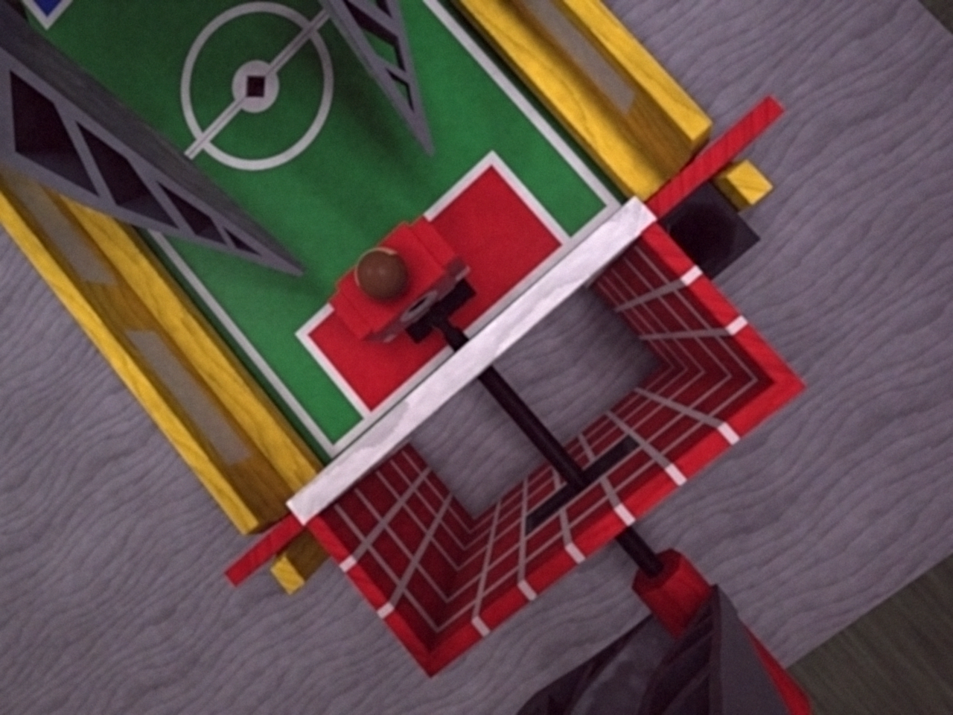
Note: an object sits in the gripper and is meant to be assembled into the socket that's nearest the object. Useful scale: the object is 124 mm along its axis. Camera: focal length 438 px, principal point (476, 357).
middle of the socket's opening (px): (418, 306)
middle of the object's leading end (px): (430, 309)
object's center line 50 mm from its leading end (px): (559, 458)
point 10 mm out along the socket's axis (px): (443, 335)
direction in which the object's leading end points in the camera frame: [-0.65, -0.75, 0.13]
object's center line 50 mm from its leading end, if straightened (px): (556, 456)
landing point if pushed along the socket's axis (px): (425, 303)
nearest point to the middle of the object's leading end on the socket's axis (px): (424, 312)
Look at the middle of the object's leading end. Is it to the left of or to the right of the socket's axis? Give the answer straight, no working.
right
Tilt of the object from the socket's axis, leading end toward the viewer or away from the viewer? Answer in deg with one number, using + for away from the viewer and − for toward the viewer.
+4
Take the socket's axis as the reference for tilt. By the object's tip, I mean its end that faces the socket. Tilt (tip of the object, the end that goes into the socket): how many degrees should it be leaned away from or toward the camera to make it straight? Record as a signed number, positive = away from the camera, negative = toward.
-4°
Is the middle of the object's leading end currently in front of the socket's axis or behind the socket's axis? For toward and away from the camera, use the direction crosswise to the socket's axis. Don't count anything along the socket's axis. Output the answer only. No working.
behind
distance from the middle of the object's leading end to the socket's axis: 2.9 mm
